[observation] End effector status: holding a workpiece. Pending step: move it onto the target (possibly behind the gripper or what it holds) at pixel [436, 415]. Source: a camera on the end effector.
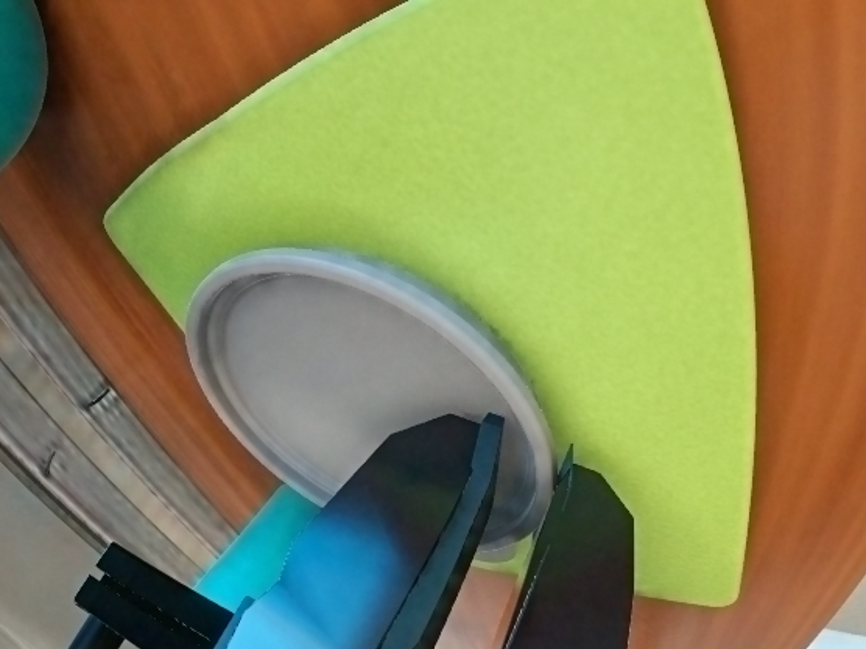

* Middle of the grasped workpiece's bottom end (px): (369, 405)
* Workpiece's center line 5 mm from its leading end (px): (355, 427)
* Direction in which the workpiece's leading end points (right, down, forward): [0.44, -0.74, 0.51]
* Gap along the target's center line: 2.2 mm
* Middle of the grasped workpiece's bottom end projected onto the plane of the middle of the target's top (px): (376, 395)
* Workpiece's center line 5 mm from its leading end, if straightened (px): (355, 427)

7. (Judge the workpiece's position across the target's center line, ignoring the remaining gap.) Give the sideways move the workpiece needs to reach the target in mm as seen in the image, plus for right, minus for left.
+10.0 mm

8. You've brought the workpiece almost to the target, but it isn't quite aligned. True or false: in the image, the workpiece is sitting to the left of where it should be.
True

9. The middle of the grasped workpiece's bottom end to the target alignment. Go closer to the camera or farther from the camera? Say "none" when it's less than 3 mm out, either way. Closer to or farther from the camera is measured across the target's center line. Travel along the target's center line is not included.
Closer

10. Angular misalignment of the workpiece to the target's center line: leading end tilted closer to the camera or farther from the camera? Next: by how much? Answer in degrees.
Farther, 1 degree

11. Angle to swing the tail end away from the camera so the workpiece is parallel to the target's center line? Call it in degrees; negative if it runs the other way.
+1
